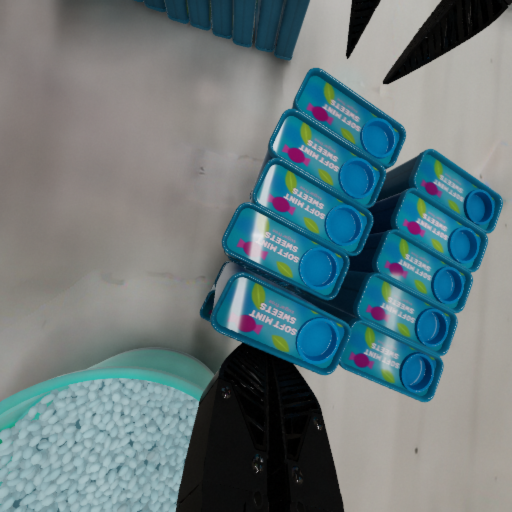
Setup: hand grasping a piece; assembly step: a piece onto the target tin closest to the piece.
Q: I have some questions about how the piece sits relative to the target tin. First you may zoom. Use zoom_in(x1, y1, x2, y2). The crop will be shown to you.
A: zoom_in(180, 220, 340, 380)
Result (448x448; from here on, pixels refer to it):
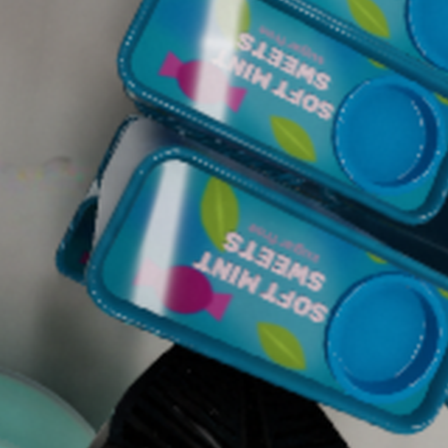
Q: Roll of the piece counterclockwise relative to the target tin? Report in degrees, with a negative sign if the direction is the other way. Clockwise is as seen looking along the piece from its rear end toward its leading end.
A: -1
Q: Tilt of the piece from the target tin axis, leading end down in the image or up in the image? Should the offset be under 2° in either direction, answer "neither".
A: up
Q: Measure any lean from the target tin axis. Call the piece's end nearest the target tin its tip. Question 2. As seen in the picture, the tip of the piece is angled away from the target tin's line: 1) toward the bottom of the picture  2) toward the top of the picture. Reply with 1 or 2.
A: 2
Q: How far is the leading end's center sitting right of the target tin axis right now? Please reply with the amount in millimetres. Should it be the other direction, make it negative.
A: +2.5
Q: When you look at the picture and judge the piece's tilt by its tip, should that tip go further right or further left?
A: The tip should go further right.
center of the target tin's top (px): (199, 190)
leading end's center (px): (209, 194)
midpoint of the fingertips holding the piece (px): (225, 320)
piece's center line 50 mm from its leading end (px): (239, 230)
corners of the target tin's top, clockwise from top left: (126, 108), (304, 193), (269, 270), (87, 188)
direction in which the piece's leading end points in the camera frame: [-0.19, -0.03, 0.98]
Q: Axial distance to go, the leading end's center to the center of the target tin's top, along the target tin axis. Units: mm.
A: Hard to tell when looking along the axis: about 5 to 27 mm. A look from the side would help.
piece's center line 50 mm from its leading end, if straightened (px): (232, 222)
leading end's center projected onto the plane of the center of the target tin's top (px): (205, 190)
